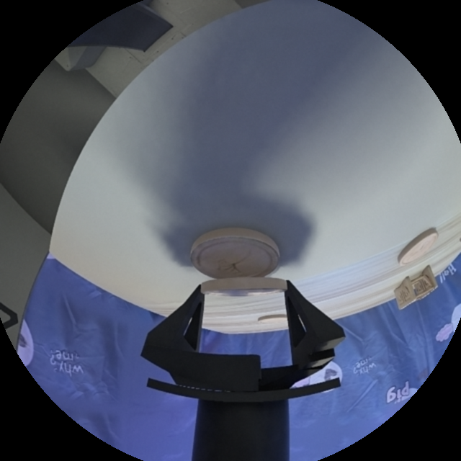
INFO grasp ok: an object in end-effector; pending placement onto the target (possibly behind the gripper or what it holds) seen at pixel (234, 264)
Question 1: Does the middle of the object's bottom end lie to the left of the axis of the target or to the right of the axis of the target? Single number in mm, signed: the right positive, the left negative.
8.5
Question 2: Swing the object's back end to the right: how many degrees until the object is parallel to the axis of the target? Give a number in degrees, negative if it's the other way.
-2
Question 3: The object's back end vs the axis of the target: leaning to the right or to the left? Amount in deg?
right, 2°
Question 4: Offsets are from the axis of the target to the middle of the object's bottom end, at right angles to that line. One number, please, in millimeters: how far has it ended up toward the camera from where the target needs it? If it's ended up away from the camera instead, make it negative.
-17.7 mm
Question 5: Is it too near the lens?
No
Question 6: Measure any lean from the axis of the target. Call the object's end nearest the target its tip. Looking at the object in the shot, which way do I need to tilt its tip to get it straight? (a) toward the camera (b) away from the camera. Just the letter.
b
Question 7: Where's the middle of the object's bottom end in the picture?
[243, 284]
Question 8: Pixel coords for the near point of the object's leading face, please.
[245, 277]
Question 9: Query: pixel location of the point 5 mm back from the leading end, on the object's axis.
[244, 289]
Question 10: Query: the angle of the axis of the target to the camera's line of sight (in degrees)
61°
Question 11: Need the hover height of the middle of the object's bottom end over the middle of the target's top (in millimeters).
11.7 mm
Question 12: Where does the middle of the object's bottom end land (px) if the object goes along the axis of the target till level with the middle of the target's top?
[243, 273]
